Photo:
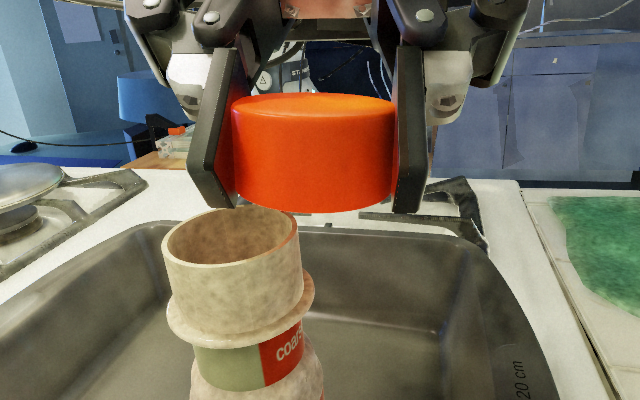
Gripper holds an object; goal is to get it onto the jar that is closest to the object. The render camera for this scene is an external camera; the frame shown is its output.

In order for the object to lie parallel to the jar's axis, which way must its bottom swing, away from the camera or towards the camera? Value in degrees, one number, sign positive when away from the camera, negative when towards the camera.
1
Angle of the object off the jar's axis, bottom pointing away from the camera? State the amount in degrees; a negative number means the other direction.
-1
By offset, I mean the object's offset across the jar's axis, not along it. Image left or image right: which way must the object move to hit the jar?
Image left
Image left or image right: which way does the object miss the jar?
Image right
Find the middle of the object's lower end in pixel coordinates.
(313, 184)
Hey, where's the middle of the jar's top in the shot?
(230, 230)
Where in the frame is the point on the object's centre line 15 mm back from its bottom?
(314, 130)
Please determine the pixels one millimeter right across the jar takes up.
3.5
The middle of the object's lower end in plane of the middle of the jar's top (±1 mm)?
No
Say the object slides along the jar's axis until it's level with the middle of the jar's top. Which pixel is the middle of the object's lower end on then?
(316, 223)
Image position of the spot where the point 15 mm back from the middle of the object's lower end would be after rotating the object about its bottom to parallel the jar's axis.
(309, 131)
